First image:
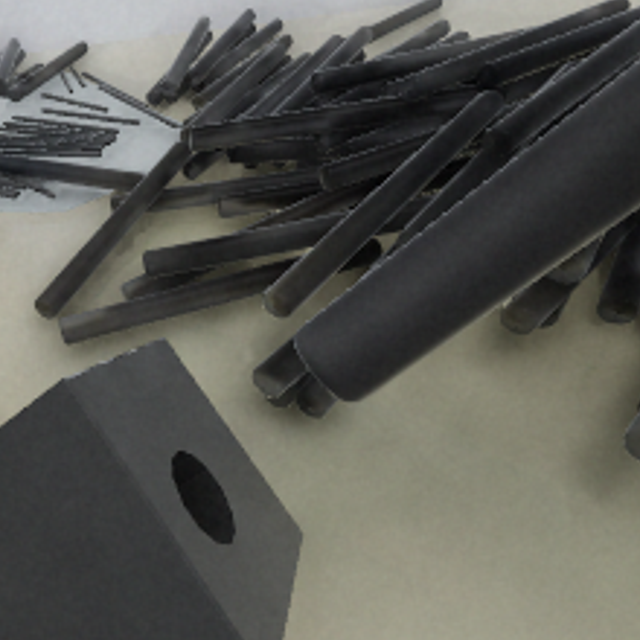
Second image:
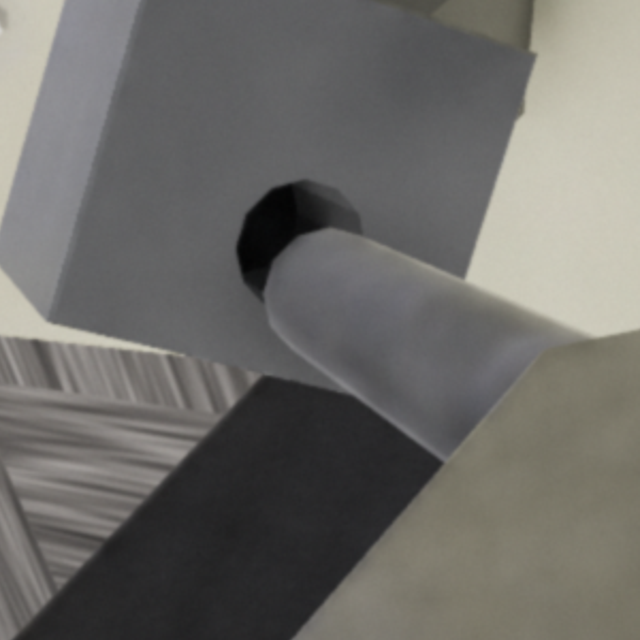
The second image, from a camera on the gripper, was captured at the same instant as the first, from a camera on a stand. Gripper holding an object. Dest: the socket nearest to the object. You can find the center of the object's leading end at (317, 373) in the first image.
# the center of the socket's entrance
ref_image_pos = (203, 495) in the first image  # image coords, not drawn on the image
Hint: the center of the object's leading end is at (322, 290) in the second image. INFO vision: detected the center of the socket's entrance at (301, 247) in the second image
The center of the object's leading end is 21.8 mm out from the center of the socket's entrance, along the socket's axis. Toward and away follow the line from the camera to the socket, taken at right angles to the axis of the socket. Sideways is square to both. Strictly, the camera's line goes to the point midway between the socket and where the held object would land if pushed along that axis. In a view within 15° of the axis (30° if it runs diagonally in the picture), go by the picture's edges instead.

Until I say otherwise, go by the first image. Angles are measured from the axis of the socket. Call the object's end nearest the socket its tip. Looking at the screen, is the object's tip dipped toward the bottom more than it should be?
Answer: Yes
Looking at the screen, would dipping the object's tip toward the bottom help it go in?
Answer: No
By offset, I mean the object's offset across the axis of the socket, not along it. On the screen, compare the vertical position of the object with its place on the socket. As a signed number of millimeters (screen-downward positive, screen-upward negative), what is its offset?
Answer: -5.5 mm
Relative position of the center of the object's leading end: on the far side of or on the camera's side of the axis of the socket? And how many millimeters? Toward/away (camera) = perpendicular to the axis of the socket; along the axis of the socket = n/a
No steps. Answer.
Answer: 2.1 mm to the camera's side
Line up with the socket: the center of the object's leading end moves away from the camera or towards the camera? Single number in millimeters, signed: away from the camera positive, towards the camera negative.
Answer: 2.1
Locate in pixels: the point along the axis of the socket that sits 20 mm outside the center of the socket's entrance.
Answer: (334, 418)
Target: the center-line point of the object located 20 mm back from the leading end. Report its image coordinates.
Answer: (468, 260)
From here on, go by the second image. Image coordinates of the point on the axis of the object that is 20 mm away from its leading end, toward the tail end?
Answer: (399, 334)
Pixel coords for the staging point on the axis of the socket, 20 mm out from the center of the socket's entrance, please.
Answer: (377, 288)
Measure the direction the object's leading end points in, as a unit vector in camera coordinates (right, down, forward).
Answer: [-0.28, -0.18, 0.94]
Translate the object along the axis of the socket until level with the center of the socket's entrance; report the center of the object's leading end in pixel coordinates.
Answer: (245, 244)
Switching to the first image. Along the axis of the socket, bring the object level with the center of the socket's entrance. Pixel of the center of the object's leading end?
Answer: (176, 462)
